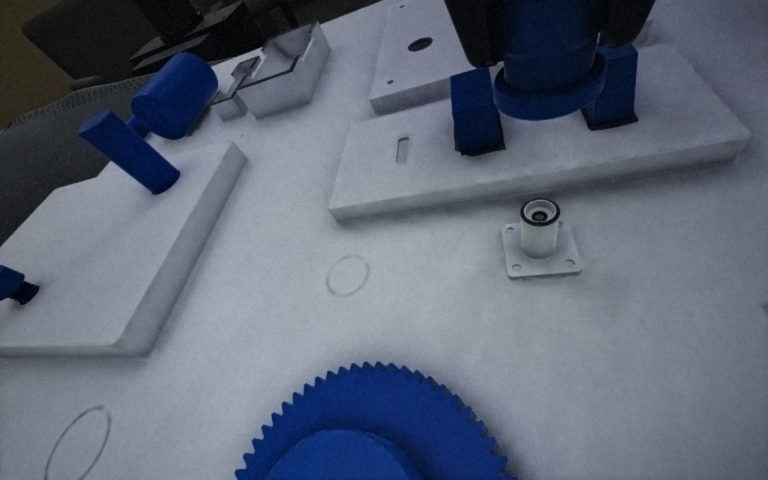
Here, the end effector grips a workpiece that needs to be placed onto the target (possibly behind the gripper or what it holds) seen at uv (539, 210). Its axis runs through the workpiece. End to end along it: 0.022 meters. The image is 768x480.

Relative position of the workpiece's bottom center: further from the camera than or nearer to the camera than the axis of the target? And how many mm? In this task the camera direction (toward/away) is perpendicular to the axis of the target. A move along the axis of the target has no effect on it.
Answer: Nearer, 4.0 mm

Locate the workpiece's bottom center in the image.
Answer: (545, 92)

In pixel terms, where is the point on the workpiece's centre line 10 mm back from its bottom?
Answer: (548, 20)

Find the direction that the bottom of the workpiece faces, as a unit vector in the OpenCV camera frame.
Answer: [0.33, 0.59, 0.74]

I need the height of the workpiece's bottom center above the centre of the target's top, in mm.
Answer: 32.8 mm

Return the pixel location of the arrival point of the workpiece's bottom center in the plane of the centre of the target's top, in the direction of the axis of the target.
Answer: (538, 224)

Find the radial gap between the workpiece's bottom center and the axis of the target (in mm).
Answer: 4.0 mm
